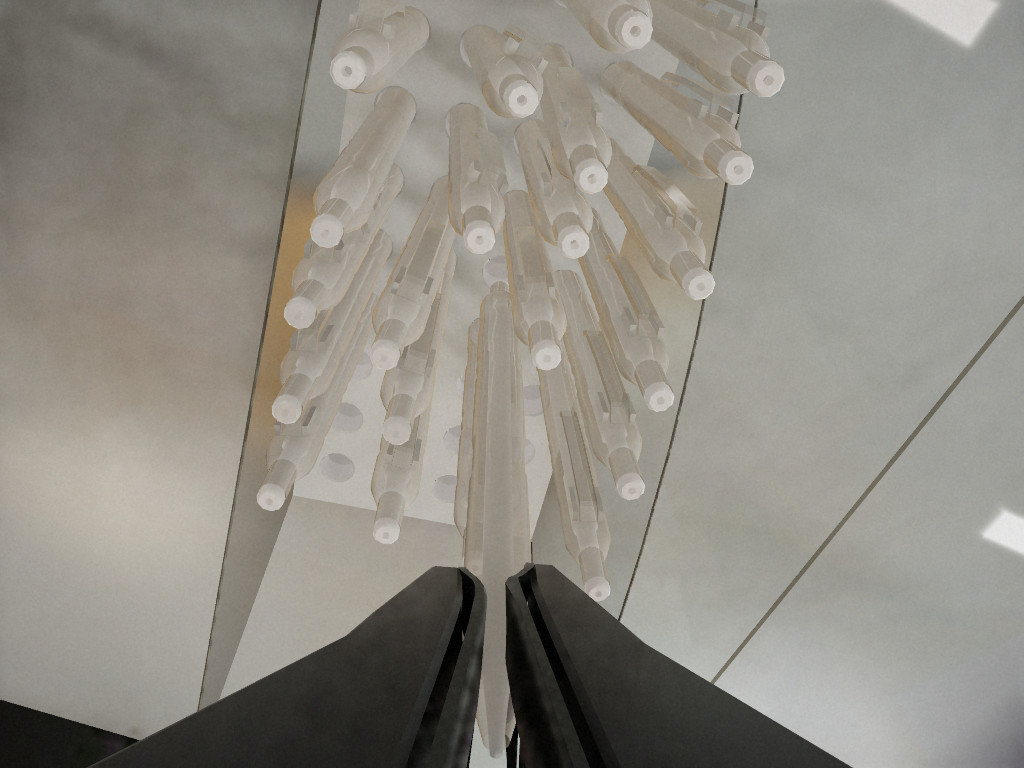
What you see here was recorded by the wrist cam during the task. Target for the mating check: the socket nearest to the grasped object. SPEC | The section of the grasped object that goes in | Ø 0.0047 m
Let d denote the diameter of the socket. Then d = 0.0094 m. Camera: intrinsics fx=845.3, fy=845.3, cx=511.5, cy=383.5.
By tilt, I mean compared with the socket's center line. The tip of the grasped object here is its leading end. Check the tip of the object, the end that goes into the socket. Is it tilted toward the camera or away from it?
Away from it
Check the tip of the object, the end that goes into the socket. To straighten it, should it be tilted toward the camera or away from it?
Toward the camera
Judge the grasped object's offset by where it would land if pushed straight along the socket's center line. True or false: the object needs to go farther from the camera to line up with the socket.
True
